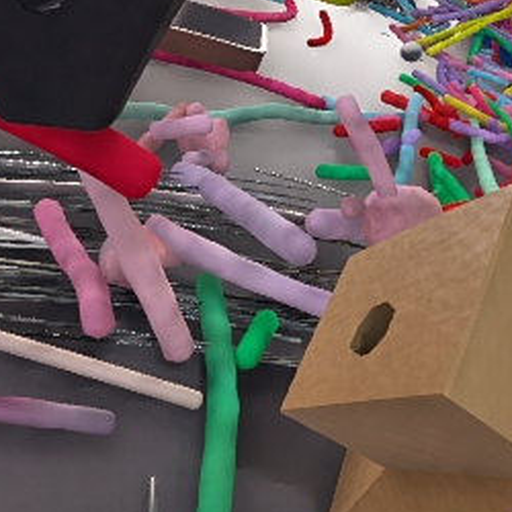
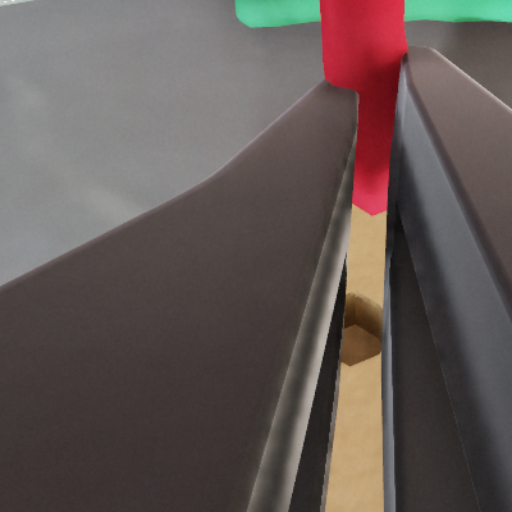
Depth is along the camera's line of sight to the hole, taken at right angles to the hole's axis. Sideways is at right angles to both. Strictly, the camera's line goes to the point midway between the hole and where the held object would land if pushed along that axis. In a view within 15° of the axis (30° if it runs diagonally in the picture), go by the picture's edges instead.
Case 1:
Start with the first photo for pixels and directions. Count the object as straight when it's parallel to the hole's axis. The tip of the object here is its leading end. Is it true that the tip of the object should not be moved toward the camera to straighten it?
No
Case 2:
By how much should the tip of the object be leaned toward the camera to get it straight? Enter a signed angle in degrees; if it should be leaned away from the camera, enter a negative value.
3°
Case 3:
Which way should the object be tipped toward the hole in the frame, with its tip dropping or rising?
rising
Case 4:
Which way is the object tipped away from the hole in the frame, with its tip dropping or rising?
dropping
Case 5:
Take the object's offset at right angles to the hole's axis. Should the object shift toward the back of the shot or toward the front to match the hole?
Toward the front
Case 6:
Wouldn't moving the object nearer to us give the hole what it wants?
Yes
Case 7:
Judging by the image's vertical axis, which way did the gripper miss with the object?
Up
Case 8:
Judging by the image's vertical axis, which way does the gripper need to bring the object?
Down
